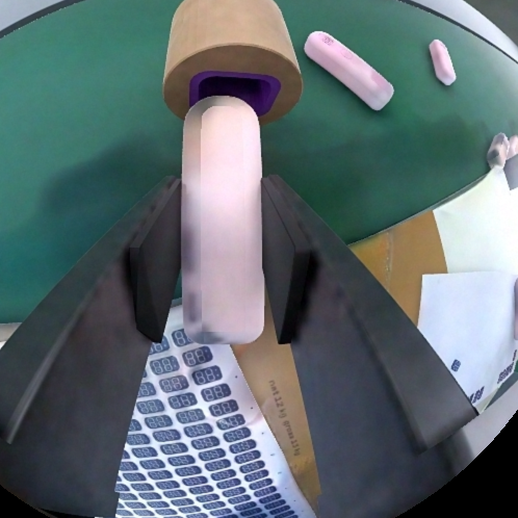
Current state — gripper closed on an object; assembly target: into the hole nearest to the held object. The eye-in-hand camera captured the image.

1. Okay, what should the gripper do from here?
Tilt the object's back end 6 deg toward the camera, pivoting on its leading end. Turn it 6 deg clockwise, as seen from its back end. Shift the object 5.6 mm right and 1.7 mm toward the camera. Then guide it straight in.

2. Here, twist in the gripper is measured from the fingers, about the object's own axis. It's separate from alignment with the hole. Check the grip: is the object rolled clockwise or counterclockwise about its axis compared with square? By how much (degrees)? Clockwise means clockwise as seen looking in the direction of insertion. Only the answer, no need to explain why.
2 deg clockwise
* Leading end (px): (221, 105)
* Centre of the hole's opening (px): (233, 96)
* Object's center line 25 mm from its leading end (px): (221, 158)
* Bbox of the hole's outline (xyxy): [197, 76, 271, 113]
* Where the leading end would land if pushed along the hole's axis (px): (220, 99)
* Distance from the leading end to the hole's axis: 5.8 mm
